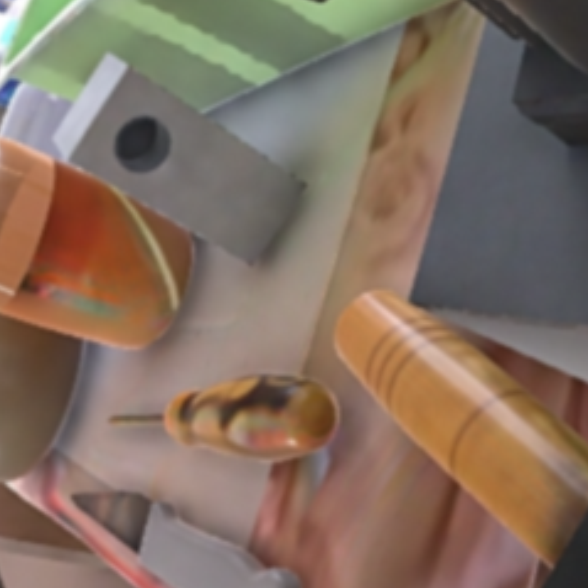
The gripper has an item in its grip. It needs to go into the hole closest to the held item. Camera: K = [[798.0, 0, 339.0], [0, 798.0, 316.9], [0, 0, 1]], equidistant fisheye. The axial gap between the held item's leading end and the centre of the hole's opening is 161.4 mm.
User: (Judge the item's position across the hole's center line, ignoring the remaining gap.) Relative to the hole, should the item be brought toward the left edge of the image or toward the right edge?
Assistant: It should be brought toward the left edge.
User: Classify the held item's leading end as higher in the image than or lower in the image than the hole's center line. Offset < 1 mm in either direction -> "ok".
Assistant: Lower
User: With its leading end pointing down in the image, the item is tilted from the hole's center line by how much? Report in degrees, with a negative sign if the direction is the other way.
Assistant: 1.1
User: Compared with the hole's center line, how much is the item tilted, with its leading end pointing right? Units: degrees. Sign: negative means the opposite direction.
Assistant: 1.2
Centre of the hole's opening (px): x=142, y=145
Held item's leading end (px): x=372, y=328
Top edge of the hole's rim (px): x=140, y=116
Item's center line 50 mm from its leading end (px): x=493, y=436
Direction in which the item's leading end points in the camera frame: [-0.45, -0.42, 0.79]
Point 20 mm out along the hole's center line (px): x=156, y=157
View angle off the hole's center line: 21.1°
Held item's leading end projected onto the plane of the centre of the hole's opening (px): x=173, y=154
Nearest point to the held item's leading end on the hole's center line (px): x=326, y=317
